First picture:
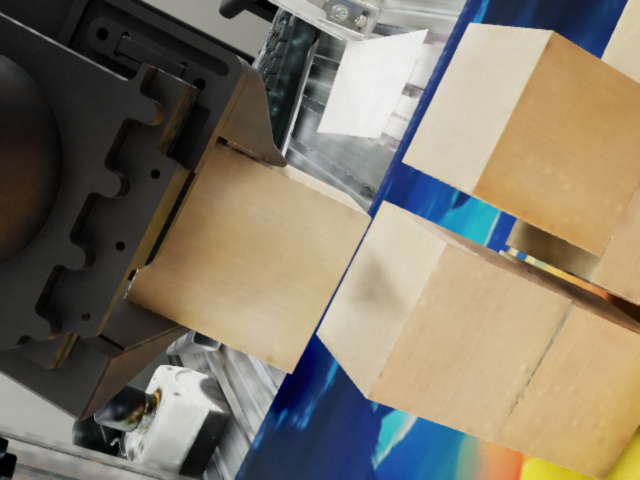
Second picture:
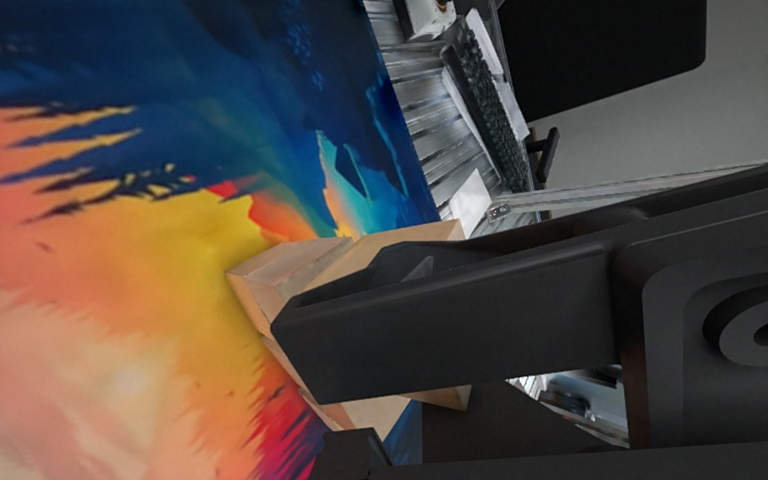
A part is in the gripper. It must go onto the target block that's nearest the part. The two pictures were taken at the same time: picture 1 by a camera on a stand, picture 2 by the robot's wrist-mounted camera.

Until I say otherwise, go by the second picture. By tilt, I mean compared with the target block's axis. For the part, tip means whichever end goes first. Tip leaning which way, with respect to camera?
Toward the camera.

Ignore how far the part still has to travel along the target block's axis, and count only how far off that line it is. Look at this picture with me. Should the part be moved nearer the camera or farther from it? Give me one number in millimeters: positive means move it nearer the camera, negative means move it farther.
-2 mm

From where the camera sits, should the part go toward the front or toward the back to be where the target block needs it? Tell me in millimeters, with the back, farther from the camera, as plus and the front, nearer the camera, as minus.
+2 mm

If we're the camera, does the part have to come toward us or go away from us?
away from us

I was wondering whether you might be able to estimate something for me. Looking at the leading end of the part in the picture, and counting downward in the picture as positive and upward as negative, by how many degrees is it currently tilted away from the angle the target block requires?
+9.9°

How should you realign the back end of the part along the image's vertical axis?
Tilt it down

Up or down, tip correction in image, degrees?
Up 9.9°
